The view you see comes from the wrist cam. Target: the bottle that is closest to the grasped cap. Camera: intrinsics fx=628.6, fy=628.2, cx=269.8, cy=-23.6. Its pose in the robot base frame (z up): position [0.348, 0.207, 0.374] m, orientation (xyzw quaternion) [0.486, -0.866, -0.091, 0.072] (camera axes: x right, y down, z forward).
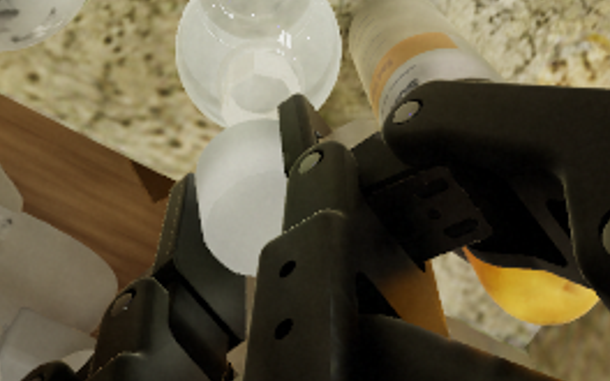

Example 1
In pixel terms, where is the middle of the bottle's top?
x=261, y=107

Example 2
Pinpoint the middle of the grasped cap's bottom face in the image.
x=256, y=170

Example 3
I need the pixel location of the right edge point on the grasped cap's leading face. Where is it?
x=316, y=162

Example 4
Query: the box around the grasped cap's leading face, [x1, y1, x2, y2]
[195, 118, 316, 220]

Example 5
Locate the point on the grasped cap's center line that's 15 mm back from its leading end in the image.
x=268, y=215

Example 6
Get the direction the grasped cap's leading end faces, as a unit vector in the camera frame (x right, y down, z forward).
[-0.18, -0.35, 0.92]

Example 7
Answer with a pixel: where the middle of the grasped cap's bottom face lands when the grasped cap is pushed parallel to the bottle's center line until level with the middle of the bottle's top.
x=255, y=108

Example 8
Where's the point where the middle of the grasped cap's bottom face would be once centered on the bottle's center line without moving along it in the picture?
x=265, y=168

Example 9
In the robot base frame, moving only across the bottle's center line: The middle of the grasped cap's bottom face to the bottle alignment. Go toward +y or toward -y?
-y

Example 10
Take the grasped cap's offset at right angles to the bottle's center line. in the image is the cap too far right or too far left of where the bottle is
too far left

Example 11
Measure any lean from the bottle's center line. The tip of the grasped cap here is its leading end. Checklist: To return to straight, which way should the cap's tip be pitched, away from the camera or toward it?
The tip should be pitched 8° away from the camera.

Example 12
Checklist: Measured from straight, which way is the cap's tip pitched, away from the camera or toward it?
The tip is pitched 8° toward the camera.

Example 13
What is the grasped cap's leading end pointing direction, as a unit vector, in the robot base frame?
[0.19, 0.06, -0.98]

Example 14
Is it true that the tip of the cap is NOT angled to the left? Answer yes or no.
no

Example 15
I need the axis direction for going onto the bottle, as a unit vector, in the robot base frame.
[0.00, 0.00, -1.00]

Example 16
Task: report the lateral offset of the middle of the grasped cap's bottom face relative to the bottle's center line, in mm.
2.0 mm
